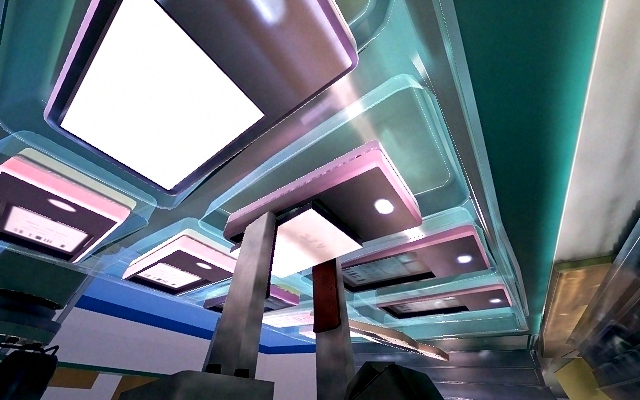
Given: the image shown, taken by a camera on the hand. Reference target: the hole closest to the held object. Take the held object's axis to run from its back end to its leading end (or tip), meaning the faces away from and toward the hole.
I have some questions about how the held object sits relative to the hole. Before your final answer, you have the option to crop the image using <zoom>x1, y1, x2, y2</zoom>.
<zoom>200, 120, 420, 340</zoom>
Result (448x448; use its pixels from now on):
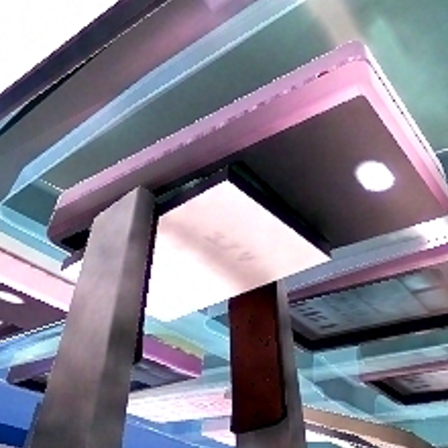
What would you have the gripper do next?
Twist the held object 5 deg clockwise, as seen from its back end. Then push it straight in.
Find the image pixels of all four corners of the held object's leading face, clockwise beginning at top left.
x=63, y=258, x=228, y=164, x=330, y=245, x=167, y=309
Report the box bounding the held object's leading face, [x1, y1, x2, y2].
[63, 164, 330, 309]
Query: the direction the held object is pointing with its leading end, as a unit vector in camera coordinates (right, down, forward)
[0.05, -0.73, 0.68]
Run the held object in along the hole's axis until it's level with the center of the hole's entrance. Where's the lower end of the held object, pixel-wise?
x=192, y=242
